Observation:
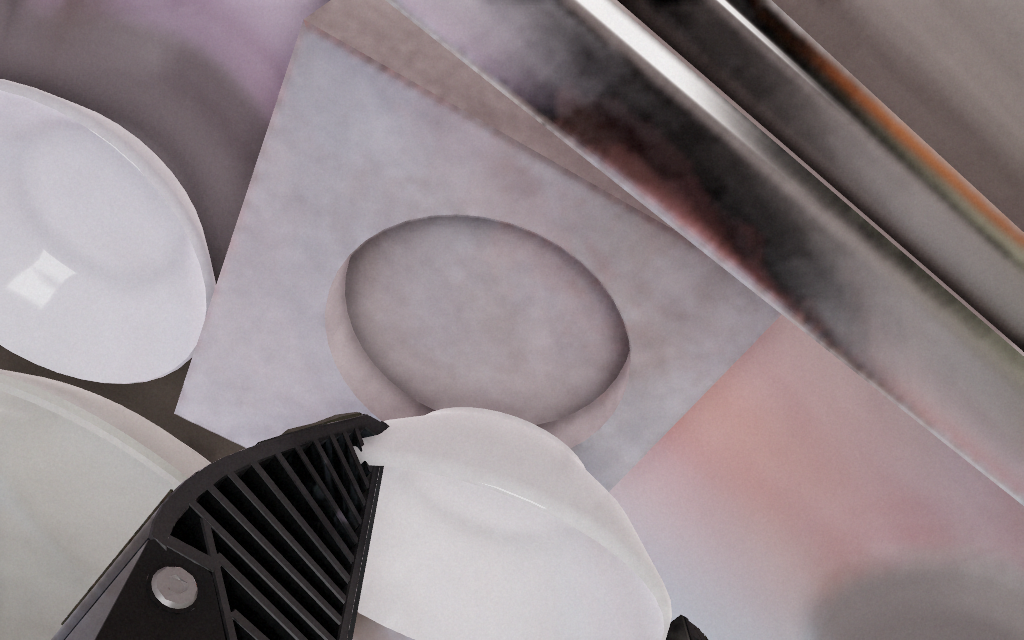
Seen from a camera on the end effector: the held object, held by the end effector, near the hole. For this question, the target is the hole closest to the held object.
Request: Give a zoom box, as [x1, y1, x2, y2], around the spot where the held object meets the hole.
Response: [290, 80, 850, 640]
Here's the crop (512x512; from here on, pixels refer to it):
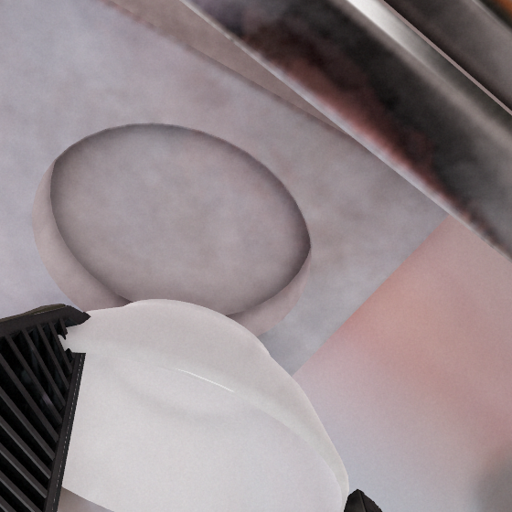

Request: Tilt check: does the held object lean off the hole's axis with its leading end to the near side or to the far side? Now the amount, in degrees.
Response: 12° to the near side

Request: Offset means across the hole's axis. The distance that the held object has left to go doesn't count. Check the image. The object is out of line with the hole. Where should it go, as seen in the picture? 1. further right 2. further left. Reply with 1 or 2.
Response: 2

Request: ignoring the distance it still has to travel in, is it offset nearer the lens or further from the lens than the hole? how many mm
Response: further from the lens, 18 mm

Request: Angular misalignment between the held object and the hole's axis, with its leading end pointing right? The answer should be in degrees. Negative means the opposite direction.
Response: 3

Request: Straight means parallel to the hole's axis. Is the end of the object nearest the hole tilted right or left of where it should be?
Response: right

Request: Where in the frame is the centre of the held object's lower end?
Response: (189, 353)

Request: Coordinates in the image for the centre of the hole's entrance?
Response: (168, 249)

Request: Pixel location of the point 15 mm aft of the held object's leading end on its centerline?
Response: (167, 417)

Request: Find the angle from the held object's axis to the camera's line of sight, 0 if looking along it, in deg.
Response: 60

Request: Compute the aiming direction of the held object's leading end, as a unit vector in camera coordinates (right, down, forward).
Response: [0.26, -0.71, 0.65]

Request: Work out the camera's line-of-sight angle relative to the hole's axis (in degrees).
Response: 40

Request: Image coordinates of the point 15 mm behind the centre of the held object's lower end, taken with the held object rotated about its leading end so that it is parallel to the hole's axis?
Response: (174, 410)

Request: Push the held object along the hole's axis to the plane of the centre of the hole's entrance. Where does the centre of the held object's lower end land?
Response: (197, 323)

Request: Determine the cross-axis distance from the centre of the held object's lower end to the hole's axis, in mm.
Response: 20
